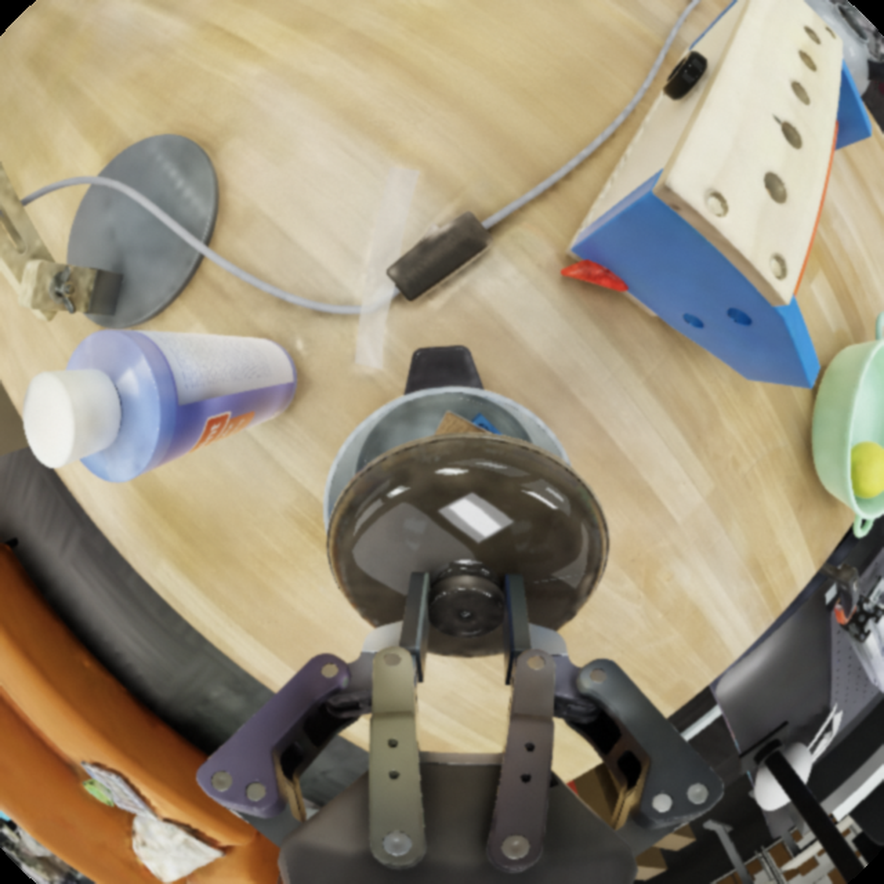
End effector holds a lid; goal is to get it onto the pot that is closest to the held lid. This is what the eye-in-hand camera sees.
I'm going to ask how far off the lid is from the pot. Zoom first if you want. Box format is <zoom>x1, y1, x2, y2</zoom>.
<zoom>210, 220, 740, 750</zoom>
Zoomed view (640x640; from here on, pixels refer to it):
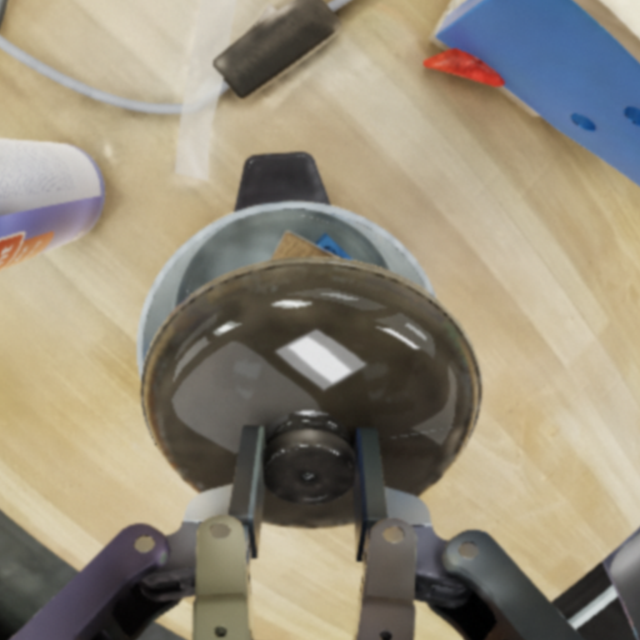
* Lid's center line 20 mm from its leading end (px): (310, 452)
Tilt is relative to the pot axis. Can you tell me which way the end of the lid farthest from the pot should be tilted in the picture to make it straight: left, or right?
Right
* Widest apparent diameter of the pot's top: 310 px
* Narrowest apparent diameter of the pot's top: 286 px
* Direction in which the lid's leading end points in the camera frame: [0.06, -0.41, 0.91]
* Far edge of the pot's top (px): (310, 488)
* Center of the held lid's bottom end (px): (311, 413)
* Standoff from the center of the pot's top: 20.5 mm
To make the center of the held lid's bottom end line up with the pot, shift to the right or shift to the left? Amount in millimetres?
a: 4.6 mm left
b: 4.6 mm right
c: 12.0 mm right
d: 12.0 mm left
a
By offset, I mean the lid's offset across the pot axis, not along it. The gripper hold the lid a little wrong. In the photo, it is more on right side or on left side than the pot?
Right side
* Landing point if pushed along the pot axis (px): (307, 389)
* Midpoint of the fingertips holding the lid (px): (309, 447)
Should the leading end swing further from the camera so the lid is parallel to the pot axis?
Yes
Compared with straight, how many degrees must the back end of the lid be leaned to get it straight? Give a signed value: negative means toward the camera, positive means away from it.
-12°
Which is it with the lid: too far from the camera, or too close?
Too far from the camera, 13.2 mm.
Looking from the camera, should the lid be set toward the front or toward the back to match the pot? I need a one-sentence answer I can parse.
It should be set toward the front.
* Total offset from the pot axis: 14.0 mm
